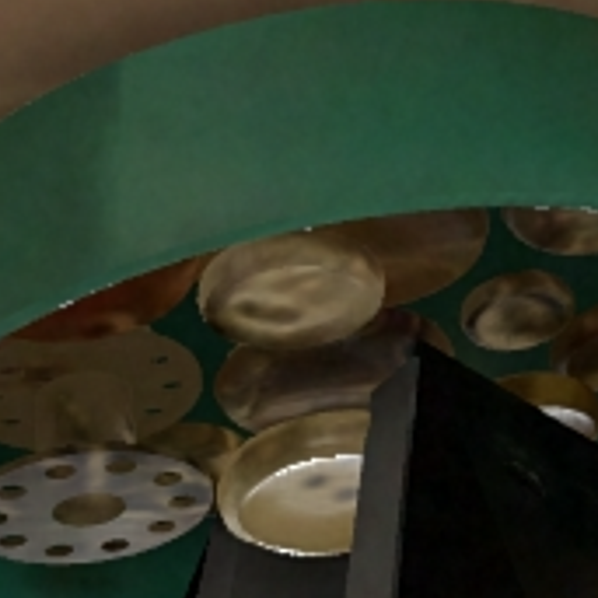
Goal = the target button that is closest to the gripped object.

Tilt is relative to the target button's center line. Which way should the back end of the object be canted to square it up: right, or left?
It should be canted right.
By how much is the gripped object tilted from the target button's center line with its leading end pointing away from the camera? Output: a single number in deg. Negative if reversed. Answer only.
4
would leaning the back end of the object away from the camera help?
yes
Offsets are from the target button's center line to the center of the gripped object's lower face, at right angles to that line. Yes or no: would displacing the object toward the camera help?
No
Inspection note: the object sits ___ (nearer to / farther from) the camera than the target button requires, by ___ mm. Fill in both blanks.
Nearer to, 6 mm
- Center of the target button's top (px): [336, 386]
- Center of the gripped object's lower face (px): [332, 461]
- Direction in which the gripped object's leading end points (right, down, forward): [-0.09, -0.68, 0.73]
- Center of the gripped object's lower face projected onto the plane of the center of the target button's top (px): [317, 358]
